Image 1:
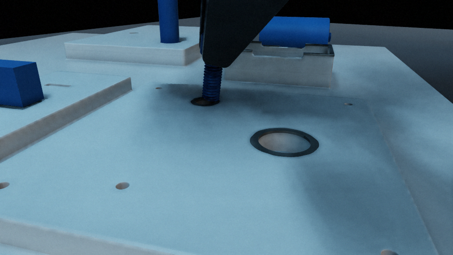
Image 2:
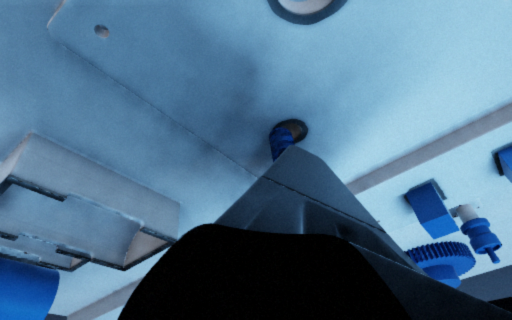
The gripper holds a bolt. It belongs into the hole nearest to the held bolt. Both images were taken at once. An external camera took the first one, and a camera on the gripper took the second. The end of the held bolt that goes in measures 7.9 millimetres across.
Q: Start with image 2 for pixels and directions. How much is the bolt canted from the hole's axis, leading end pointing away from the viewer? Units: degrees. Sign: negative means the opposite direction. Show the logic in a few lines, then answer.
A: Leading end at (280, 136)
10 mm back along its center line: (284, 155)
If it were straight, that would be at (284, 158)
The difference has a component of 2.8 px toward the viewer
At about 2.02 px/mm, that's 2.8 / 2.02 = 1.4 mm
Its tail end leans asin(1.4 / 10) = 8° that way, so its leading end points away from the viewer
So: +8
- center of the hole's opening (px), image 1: (205, 101)
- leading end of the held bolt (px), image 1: (210, 97)
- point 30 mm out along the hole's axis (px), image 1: (204, 31)
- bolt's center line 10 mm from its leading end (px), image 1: (212, 76)
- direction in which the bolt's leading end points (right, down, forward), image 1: [-0.11, 0.87, 0.48]
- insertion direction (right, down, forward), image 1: [-0.01, 0.92, 0.39]
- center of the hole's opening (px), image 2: (289, 132)
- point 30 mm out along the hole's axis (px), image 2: (306, 206)
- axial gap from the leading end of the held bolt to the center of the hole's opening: 0.8 mm
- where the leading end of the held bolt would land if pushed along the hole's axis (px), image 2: (280, 134)
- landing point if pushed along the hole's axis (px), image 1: (210, 99)
